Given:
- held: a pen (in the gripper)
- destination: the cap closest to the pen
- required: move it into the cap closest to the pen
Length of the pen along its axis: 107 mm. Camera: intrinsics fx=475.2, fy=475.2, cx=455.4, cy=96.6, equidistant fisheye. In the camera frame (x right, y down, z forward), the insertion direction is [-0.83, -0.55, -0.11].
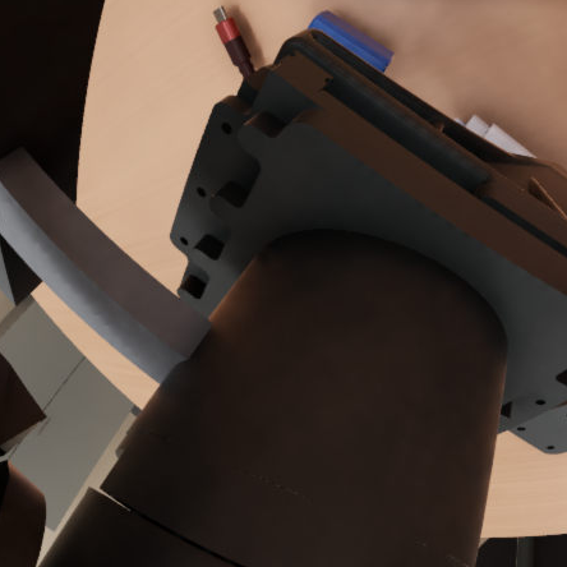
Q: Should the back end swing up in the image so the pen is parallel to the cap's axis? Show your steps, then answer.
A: Leading end at (452, 119)
10 mm back along its center line: (472, 136)
If it were straight, that would be at (473, 133)
The difference has a component of 2.6 px down in the image
At about 2.61 px/mm, that's 2.6 / 2.61 = 1.0 mm
Its back end leans asin(1.0 / 10) = 6° that way, so its leading end points up in the image
Answer: Yes

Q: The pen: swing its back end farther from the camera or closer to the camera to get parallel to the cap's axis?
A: Farther

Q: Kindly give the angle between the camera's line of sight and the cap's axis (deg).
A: 87°

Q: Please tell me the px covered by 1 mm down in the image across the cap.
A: 2.7

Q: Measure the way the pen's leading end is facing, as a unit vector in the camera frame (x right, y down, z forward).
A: [-0.78, -0.63, 0.04]

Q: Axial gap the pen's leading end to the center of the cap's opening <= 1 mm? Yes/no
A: No

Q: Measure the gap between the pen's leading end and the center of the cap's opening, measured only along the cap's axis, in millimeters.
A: 31.9 mm

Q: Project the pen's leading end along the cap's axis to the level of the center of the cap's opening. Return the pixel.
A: (382, 73)

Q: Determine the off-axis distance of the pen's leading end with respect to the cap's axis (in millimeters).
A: 3.2 mm
